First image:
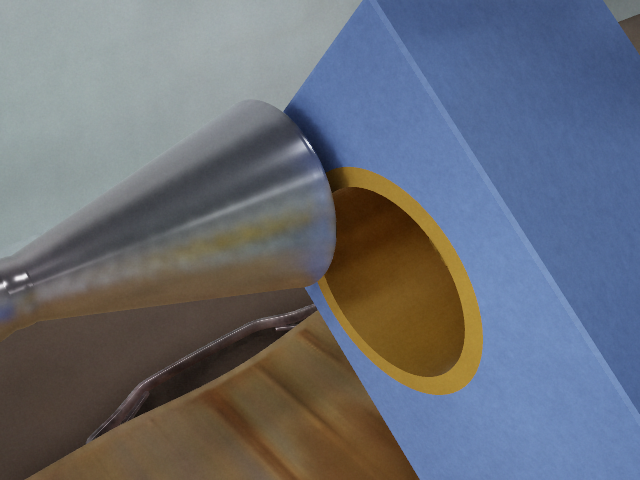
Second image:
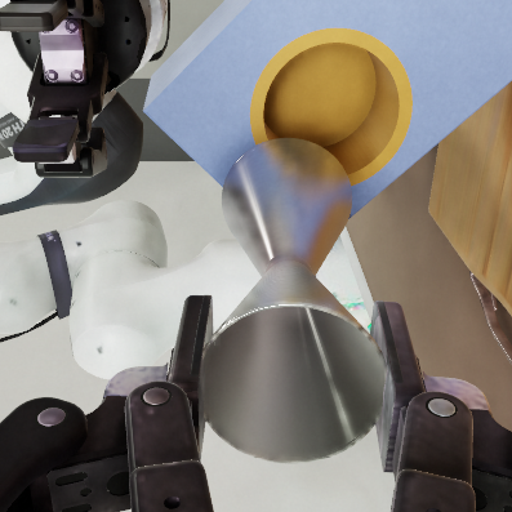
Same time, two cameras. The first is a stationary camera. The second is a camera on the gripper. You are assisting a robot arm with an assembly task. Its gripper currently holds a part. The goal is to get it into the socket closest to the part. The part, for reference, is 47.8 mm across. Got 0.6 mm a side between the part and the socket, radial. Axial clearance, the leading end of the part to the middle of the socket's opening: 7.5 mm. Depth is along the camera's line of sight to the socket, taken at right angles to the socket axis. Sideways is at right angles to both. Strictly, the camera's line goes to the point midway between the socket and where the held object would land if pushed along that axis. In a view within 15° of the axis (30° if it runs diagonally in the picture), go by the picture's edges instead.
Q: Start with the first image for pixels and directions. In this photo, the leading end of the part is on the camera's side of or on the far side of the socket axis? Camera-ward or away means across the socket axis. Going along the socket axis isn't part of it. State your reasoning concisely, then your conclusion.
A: The first image: leading end at [271, 195], socket at [383, 284]
The second image: leading end at [286, 201], socket at [331, 113]
Let g be the gap along the axis, d the offset away from the first image's camera, and s the offset downward in the first image
s ≈ -31.4 mm
In the first image it looks 11.8 mm out along the axis: 0.85 g + 0.53 d + 0.06 s = 11.8
In the second image it looks 17.1 mm out along the axis: 0.32 g + 0.95 d - 0.05 s = 17.1
Solving: g = 7.5 mm, d = 13.8 mm
=> far side
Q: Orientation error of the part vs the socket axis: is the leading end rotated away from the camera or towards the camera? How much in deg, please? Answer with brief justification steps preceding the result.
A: Leading end at [271, 195]
50 mm back along its center line: [79, 268]
If it were straight, that would be at [81, 286]
The difference has a component of 5.4 px towards the camera
At about 1.15 px/mm, that's 5.4 / 1.15 = 4.7 mm
Its back end leans asin(4.7 / 50) = 5° that way, so its leading end points away from the camera
=> 5 degrees away
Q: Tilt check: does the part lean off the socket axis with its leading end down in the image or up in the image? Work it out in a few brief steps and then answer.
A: Leading end at [271, 195]
50 mm back along its center line: [79, 268]
If it were straight, that would be at [81, 286]
The difference has a component of 15.6 px up in the image
At about 4.81 px/mm, that's 15.6 / 4.81 = 3.2 mm
Its back end leans asin(3.2 / 50) = 4° that way, so its leading end points down in the image
=> down
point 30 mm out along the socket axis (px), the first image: [281, 347]
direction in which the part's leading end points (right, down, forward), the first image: [0.75, -0.33, 0.57]
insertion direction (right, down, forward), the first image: [0.76, -0.41, 0.49]
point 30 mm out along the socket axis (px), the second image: [347, 138]
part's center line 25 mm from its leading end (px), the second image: [287, 227]
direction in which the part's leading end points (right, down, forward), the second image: [0.04, -0.44, 0.90]
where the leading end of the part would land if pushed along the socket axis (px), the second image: [284, 193]
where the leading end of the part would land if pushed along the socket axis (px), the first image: [295, 184]
